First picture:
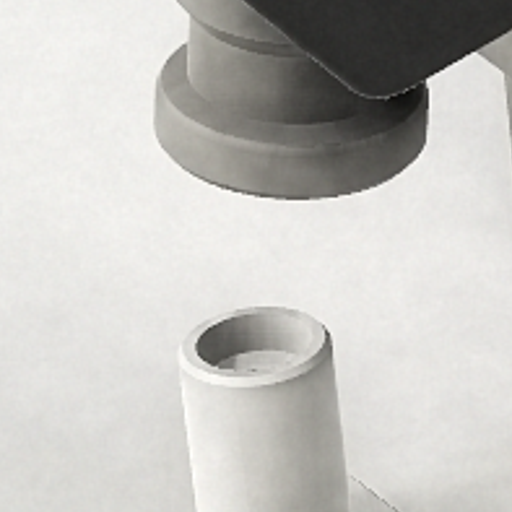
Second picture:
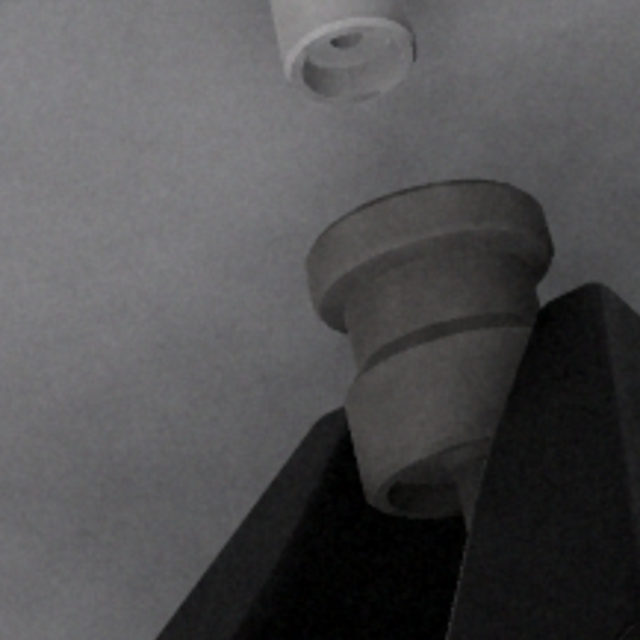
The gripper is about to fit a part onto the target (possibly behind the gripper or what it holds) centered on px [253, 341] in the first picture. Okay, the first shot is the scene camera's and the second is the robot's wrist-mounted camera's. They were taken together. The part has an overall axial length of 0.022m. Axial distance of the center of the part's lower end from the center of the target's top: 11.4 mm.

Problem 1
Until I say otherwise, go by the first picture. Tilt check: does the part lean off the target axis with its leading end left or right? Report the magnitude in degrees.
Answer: Left, 8 deg
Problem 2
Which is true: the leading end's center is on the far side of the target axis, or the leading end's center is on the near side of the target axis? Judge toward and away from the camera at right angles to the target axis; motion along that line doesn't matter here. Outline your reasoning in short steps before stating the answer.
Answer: The first picture: leading end at [290, 137], target at [253, 341]
The second picture: leading end at [423, 236], target at [352, 65]
Let g be the gap along the axis, d the offset away from the first picture's camera, and s the offset to the right in the first picture
s ≈ 3.2 mm
In the first picture it looks 10.6 mm out along the axis: 0.88 g + 0.48 d = 10.6
In the second picture it looks 1.8 mm across the axis (right is positive): 0.98 d + 0.22 s = 1.8
Solving: g = 11.4 mm, d = 1.1 mm
So: Far side
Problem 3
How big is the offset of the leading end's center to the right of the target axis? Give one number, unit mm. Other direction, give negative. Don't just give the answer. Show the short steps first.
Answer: Leading end at [290, 137], target at [253, 341]
Gap along the axis ≈ 11.4 mm
Pushed straight on, it lands at [312, 324]
Its miss has a component of 59.9 px right
Scale that way ≈ 18.69 px/mm
Offset = 59.9 / 18.69 = 3.2 mm
So: +3.2
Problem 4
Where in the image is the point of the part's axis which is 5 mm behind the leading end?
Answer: [293, 54]
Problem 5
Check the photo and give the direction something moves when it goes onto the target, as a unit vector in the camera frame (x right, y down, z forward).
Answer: [0.10, 0.88, 0.47]
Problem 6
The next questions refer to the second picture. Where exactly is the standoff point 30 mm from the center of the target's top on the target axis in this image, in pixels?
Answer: [455, 503]
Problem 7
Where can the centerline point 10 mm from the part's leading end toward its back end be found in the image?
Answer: [462, 391]
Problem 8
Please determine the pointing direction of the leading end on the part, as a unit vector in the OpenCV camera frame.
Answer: [-0.24, -0.84, 0.48]
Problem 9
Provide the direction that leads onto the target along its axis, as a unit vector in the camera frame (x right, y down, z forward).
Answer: [-0.22, -0.77, 0.60]
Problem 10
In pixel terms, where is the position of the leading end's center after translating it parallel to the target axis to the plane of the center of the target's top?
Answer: [386, 86]
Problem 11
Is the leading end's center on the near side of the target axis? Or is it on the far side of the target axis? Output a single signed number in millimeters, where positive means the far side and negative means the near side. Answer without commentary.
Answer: +2.9
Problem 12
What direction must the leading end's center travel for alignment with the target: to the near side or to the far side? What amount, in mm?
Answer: Near side, 2.9 mm
